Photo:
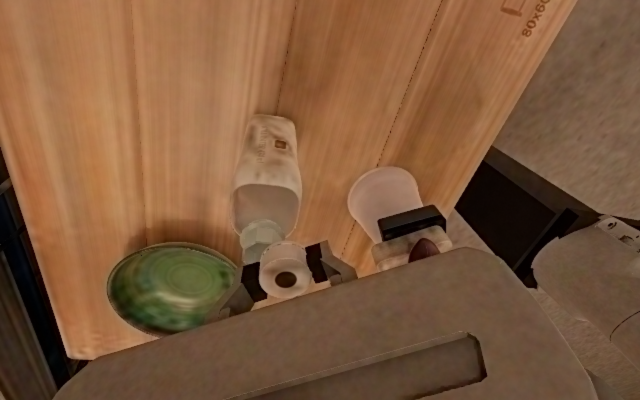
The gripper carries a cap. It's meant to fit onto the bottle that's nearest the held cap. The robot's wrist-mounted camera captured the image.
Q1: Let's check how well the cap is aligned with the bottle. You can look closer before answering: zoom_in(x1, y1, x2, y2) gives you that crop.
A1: zoom_in(230, 190, 380, 340)
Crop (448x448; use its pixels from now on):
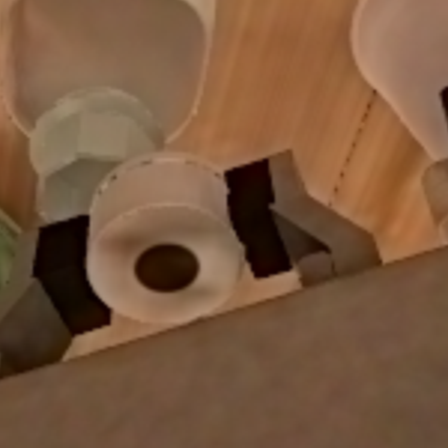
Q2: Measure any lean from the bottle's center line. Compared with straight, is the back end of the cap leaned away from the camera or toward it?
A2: Toward the camera
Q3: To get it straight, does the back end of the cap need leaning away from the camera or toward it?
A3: Away from the camera
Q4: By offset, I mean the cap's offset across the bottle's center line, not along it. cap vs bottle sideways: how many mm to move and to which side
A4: 15 mm, left
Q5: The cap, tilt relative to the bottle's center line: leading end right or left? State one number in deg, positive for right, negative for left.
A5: 1
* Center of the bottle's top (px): [94, 197]
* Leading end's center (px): [166, 210]
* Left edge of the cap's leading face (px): [91, 209]
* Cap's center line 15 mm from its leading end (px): [167, 259]
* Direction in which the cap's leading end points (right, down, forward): [-0.11, -0.48, 0.87]
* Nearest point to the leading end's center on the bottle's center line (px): [93, 212]
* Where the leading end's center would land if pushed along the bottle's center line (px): [166, 195]
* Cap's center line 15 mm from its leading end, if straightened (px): [167, 263]
